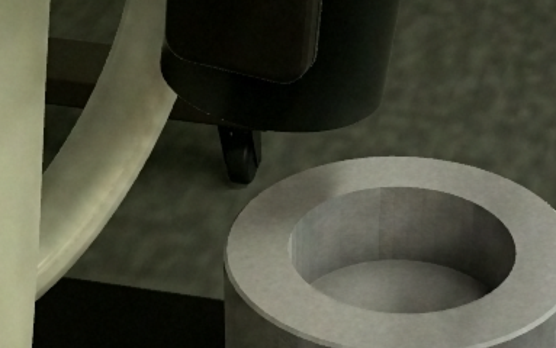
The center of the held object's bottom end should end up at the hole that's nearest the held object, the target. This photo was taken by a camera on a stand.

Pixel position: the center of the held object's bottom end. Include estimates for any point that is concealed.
[272, 77]

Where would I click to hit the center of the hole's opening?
[402, 247]

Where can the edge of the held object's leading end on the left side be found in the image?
[160, 62]

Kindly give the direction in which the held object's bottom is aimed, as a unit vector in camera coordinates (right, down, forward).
[-0.17, 0.84, 0.52]

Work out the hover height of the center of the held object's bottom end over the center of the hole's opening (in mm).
25 mm

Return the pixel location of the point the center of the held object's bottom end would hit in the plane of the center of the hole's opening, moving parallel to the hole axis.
[273, 208]

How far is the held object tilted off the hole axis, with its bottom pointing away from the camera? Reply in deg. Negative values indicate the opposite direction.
-1.7

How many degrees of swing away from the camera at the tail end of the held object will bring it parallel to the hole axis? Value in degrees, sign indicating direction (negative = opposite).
-1.7

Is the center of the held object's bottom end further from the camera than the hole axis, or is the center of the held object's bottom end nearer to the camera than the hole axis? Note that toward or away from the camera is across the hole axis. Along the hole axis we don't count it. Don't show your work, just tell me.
further

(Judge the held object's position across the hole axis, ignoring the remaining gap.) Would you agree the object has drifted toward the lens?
No

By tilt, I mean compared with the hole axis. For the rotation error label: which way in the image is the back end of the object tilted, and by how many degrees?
Right, 7.6°

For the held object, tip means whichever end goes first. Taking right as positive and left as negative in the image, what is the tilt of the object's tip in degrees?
-7.6°

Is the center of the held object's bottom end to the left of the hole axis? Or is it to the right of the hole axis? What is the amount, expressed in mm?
left, 21 mm

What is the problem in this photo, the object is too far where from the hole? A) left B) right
A
